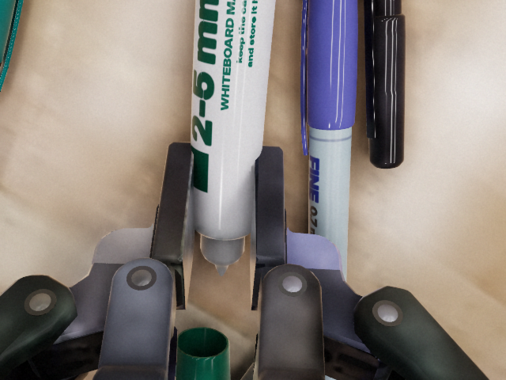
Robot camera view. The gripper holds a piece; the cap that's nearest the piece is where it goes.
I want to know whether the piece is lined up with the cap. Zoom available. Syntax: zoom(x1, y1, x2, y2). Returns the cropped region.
zoom(80, 110, 350, 380)
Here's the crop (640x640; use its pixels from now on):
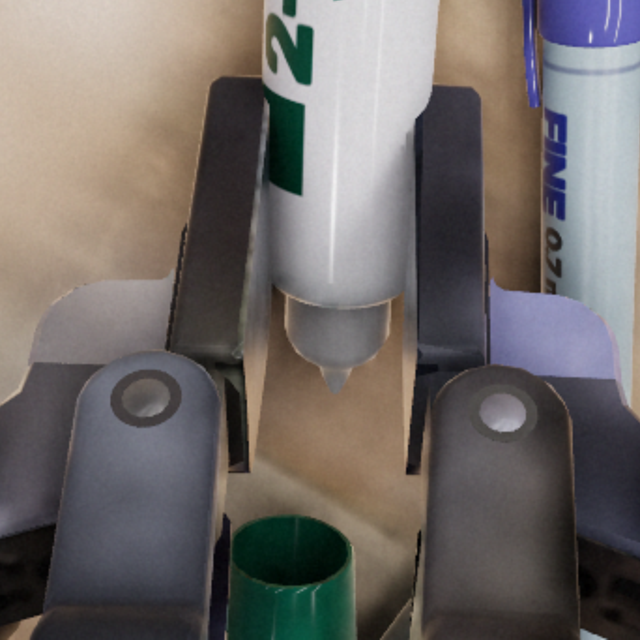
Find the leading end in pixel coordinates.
x=334, y=391
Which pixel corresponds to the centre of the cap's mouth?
x=289, y=550
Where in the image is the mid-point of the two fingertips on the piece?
x=345, y=146
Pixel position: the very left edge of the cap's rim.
x=230, y=547
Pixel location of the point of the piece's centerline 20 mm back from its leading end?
x=343, y=237
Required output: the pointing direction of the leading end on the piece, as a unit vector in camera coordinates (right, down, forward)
[-0.07, 0.90, 0.42]
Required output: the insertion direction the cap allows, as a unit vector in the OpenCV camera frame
[-0.08, 0.94, 0.34]
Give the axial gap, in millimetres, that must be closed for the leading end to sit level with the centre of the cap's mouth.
20.1 mm
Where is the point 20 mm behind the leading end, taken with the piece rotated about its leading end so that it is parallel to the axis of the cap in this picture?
x=346, y=231
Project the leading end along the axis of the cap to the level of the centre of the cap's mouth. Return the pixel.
x=324, y=538
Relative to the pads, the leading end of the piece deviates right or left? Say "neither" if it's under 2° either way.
neither
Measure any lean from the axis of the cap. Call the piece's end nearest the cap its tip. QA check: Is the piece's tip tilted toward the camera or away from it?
The tip is tilted 5.0° away from the camera.
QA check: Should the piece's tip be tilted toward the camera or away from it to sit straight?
The tip should be tilted 5.0° toward the camera.
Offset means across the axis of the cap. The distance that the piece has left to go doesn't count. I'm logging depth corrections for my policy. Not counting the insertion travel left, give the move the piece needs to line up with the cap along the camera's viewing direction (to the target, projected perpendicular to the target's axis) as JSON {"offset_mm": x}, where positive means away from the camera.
{"offset_mm": -2.9}
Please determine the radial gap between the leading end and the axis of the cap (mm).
5.0
